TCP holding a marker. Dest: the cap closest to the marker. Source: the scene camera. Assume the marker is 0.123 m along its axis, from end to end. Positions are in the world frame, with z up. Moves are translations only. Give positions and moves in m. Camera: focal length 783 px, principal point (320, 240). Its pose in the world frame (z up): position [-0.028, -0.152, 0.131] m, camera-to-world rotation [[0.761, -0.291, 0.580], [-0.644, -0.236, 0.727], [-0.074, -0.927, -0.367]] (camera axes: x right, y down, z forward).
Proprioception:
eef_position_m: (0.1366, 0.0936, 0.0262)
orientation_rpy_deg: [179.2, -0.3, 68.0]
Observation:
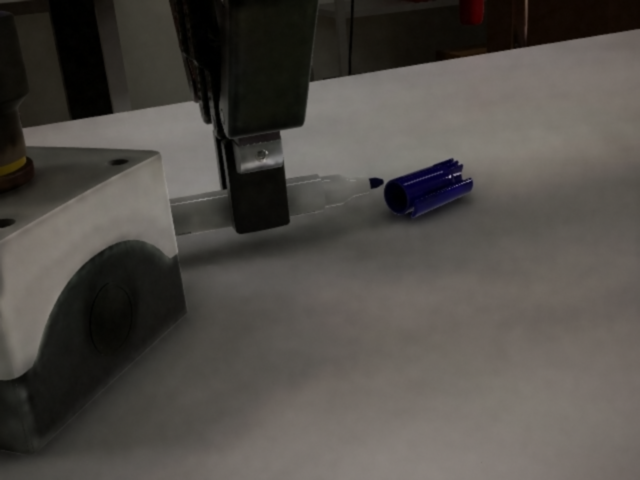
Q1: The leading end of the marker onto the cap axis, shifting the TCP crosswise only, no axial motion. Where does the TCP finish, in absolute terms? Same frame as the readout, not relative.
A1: (0.1366, 0.0930, 0.0175)
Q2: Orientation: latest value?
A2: [179.2, -0.3, 68.0]
